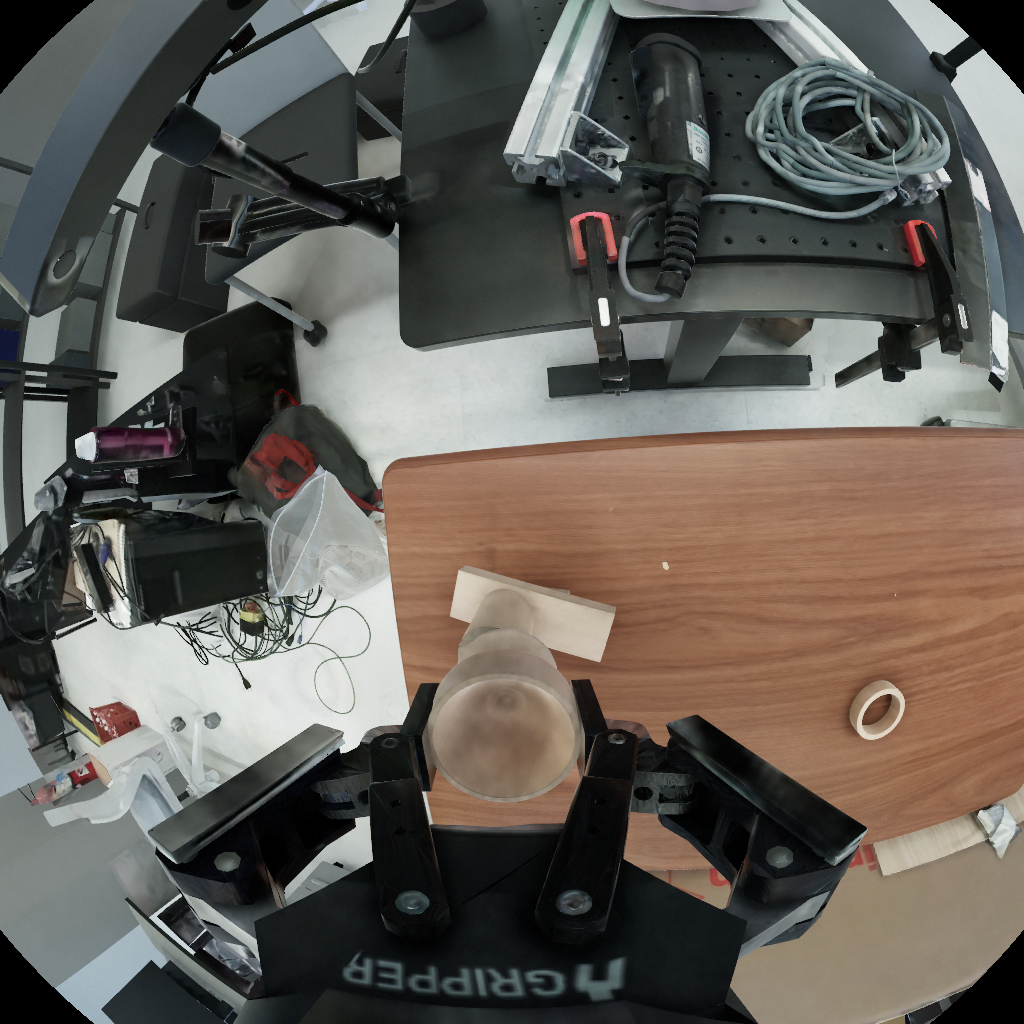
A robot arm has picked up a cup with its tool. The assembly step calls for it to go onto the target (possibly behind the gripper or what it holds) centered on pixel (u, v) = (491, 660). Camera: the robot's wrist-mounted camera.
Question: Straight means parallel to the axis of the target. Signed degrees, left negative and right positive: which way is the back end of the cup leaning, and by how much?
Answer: +15°
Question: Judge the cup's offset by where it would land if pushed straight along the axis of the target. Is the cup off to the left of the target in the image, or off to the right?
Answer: It's off to the right.
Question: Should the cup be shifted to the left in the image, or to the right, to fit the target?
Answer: It should be shifted to the left.
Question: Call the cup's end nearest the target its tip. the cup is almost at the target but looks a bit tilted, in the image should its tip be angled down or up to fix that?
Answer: its tip should be angled up.
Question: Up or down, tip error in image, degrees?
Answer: Down 4°
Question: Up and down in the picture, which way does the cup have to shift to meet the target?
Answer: Up
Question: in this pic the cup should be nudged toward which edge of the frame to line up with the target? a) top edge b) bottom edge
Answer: a
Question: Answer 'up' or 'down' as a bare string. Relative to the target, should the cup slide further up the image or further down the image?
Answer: up
